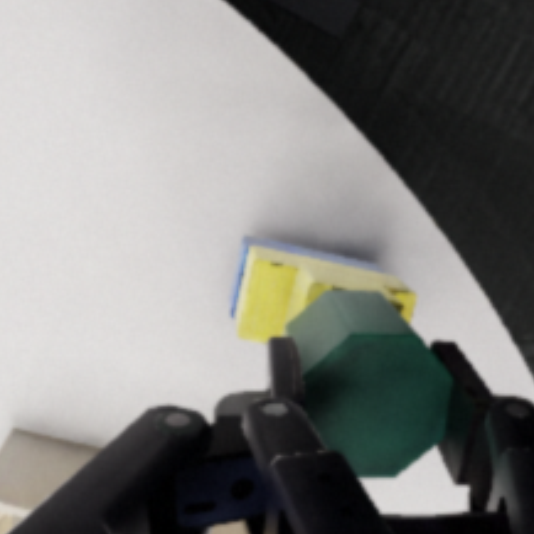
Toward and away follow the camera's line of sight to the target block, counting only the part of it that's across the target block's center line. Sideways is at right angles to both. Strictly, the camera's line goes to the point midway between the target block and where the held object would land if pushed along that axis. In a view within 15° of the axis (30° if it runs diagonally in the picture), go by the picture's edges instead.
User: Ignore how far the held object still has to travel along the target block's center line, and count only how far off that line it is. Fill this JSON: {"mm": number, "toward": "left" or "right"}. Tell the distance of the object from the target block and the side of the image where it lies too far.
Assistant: {"mm": 1.9, "toward": "left"}
